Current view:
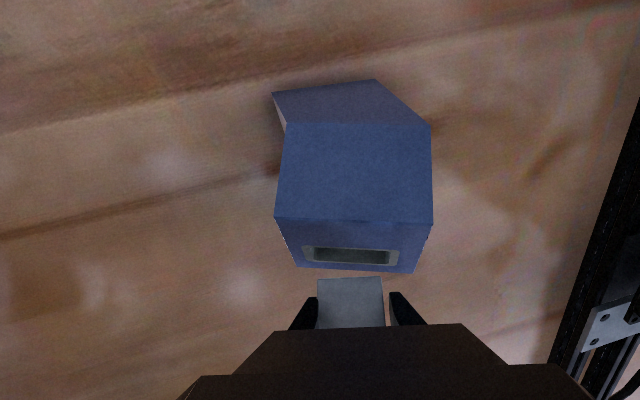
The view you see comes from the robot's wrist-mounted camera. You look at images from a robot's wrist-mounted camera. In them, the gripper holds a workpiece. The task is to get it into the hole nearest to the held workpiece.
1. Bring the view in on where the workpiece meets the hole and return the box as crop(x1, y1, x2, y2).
crop(300, 210, 450, 360)
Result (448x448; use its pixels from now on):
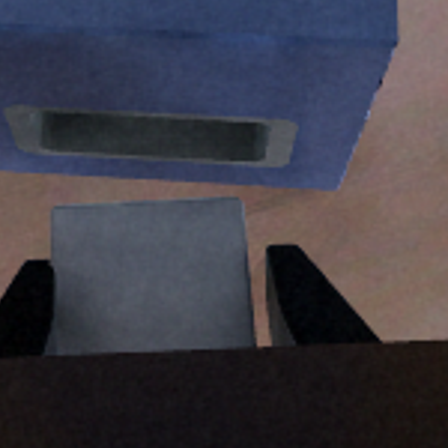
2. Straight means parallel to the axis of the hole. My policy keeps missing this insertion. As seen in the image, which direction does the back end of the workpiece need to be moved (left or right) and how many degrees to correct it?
Left, 7 degrees
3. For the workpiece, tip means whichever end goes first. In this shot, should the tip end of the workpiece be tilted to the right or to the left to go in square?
It should be tilted to the right.
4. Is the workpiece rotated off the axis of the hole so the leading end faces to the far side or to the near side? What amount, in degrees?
Near side, 1°
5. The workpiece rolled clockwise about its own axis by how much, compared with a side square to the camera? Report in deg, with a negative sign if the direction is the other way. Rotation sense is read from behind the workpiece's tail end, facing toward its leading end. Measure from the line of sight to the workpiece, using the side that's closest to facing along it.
-1
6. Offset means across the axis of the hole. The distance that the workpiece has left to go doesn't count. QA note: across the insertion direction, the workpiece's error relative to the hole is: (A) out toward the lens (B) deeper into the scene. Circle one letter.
B
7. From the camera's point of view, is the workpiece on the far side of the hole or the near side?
The far side
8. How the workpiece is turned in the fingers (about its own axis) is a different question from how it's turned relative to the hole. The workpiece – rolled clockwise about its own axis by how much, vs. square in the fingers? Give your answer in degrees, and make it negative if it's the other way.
-2
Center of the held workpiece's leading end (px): (146,208)
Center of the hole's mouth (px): (150,137)
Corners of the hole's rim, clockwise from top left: (28,110), (271,123), (264,162), (41,150)
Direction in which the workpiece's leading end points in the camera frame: [-0.03, -0.91, 0.41]
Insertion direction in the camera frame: [0.08, -0.90, 0.43]
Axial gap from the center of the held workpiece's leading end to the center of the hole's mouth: 8 mm
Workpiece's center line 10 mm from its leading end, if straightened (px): (141,284)
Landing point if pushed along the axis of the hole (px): (149,149)
